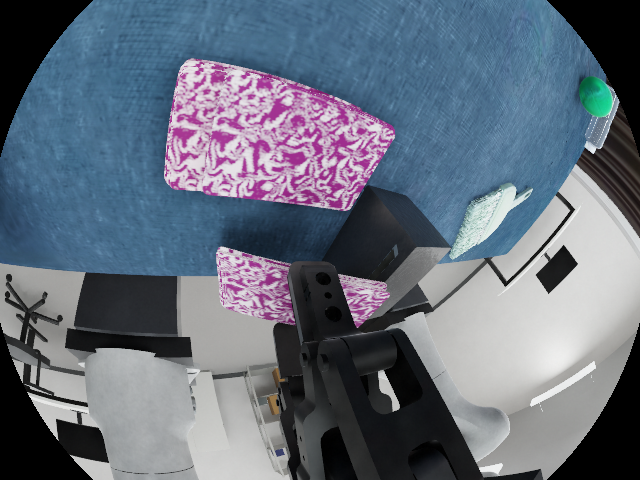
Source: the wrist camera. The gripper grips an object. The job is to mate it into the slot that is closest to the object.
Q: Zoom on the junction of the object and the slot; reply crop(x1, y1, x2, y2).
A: crop(160, 160, 480, 480)
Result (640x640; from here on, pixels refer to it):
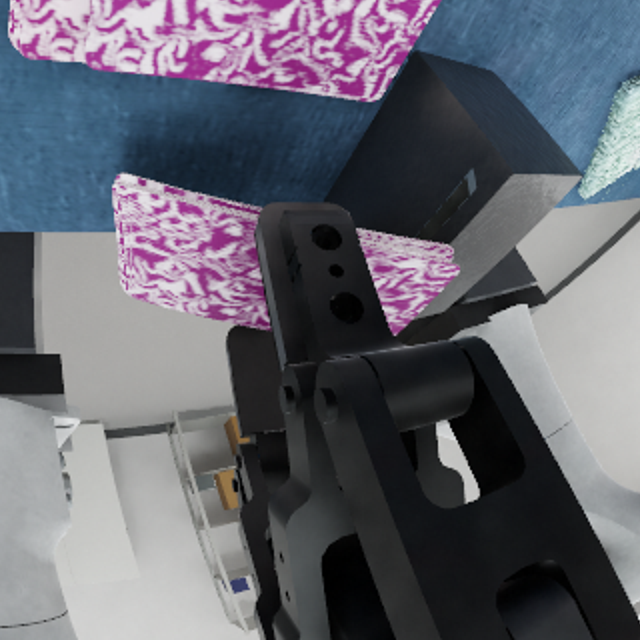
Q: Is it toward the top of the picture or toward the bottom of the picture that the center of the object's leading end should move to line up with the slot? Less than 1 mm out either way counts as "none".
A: Up
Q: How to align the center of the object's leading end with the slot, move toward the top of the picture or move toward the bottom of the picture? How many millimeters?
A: Up, 20 mm
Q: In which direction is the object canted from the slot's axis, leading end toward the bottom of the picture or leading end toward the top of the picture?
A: Down
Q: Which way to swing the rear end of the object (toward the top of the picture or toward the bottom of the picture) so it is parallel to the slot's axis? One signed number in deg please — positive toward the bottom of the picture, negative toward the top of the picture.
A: 17
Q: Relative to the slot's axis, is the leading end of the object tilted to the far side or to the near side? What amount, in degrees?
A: Near side, 18°
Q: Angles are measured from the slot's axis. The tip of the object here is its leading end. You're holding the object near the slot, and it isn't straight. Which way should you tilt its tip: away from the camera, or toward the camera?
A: away
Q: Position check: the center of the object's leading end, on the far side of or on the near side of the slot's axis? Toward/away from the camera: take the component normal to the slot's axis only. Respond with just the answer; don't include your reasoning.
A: Near side
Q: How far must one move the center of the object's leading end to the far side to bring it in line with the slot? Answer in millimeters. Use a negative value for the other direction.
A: 2
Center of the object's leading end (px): (420,308)
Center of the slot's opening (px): (415,246)
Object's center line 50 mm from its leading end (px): (260,280)
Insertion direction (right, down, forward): [0.86, 0.04, 0.51]
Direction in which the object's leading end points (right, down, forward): [0.96, 0.23, 0.15]
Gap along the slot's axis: 3 mm
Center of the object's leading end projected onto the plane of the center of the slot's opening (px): (428,307)
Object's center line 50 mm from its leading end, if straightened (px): (272,336)
